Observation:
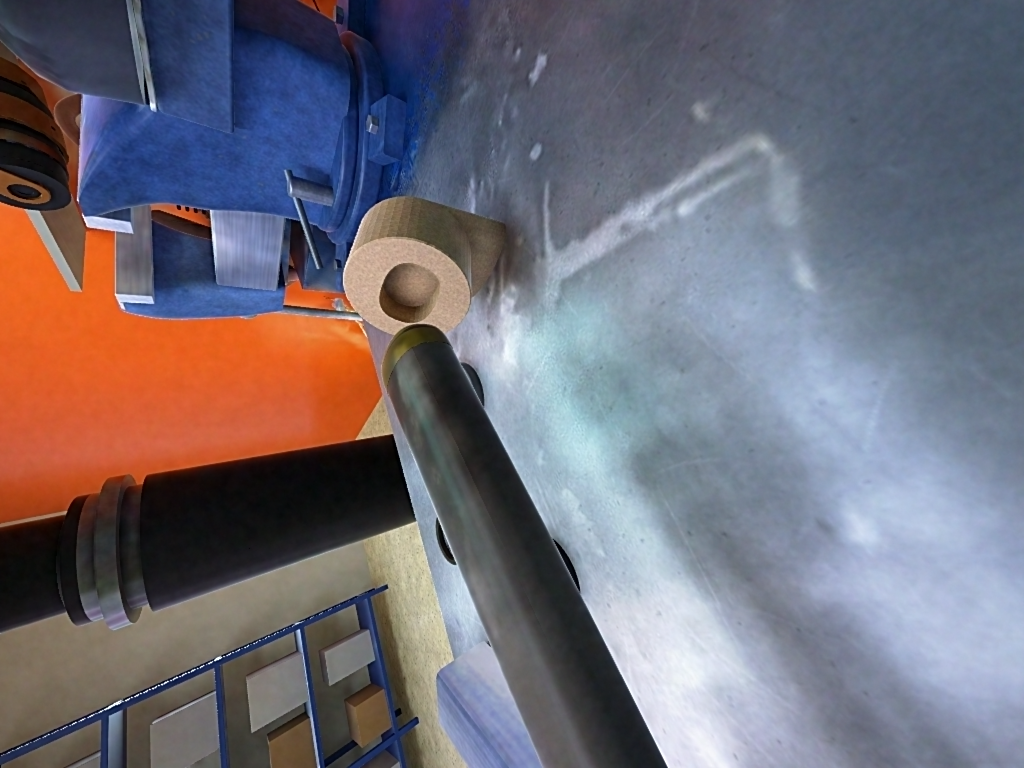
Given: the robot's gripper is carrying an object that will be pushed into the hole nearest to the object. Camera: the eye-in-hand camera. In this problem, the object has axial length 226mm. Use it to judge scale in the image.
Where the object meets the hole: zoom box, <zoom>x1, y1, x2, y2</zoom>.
<zoom>10, 80, 630, 700</zoom>
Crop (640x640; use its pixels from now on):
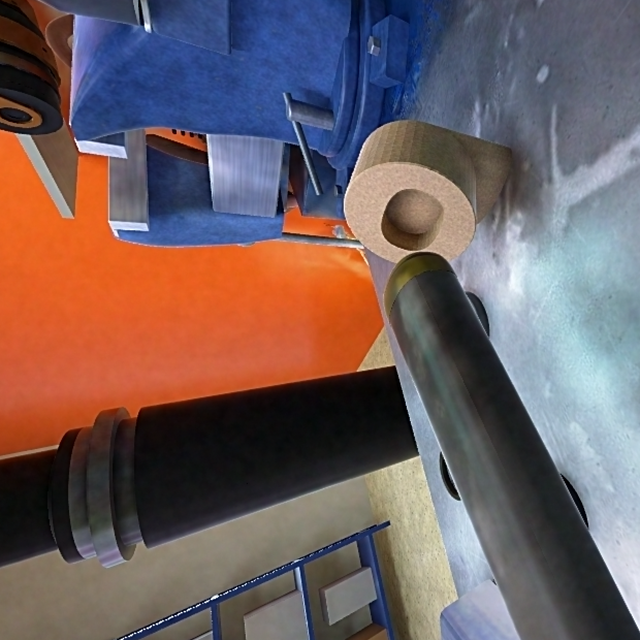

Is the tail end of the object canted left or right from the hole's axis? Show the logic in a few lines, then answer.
Leading end at (413, 279)
50 mm back along its center line: (471, 405)
If it were straight, that would be at (394, 419)
The difference has a component of 74.8 px right
At about 3.74 px/mm, that's 74.8 / 3.74 = 20.0 mm
Its tail end leans asin(20.0 / 50) = 24° that way, so its leading end points left
=> right

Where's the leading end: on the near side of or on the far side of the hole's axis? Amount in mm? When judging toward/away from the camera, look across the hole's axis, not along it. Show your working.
Leading end at (413, 279), hole at (412, 222)
Gap along the axis ≈ 35.9 mm
Pushed straight in, it lands at (421, 214)
Its miss has a component of 9.6 px to the near side
Scale that way ≈ 1.95 px/mm
Offset = 9.6 / 1.95 = 4.9 mm
=> near side, 4.9 mm

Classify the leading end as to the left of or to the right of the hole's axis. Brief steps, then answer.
Leading end at (413, 279), hole at (412, 222)
Gap along the axis ≈ 35.9 mm
Pushed straight in, it lands at (421, 214)
Its miss has a component of 8.2 px right
Scale that way ≈ 2.56 px/mm
Offset = 8.2 / 2.56 = 3.2 mm
=> right
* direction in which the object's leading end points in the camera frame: [-0.46, -0.75, 0.47]
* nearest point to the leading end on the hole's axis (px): (402, 287)
